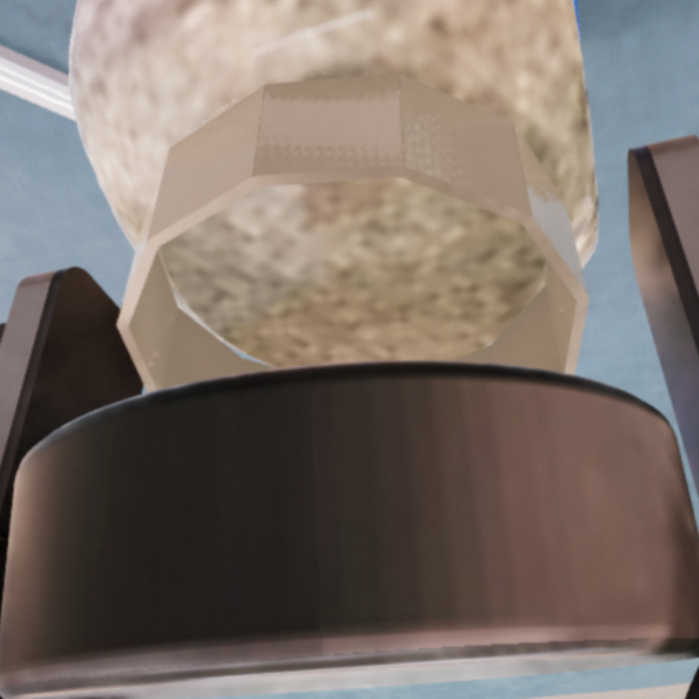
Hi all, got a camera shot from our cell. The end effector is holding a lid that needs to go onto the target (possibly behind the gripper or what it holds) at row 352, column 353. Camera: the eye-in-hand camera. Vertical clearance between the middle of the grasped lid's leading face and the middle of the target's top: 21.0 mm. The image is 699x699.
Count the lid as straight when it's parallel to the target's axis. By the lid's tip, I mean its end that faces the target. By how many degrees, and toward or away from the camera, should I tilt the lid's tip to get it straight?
17 degrees, away from the camera.
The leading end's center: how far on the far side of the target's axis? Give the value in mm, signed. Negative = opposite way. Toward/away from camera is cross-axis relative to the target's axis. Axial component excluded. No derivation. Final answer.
-5
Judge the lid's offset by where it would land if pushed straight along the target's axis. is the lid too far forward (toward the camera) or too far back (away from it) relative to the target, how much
too far forward, 5 mm
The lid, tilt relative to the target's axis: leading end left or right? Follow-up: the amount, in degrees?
4° left
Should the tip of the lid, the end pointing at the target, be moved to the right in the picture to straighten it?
Yes
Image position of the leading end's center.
(348, 475)
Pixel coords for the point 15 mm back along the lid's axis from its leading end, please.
(357, 623)
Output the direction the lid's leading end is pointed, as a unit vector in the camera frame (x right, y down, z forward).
[-0.06, -0.92, 0.39]
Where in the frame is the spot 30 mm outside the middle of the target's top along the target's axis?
(352, 574)
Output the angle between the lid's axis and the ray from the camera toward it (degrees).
75
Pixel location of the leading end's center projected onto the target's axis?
(352, 498)
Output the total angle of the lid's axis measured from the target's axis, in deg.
17
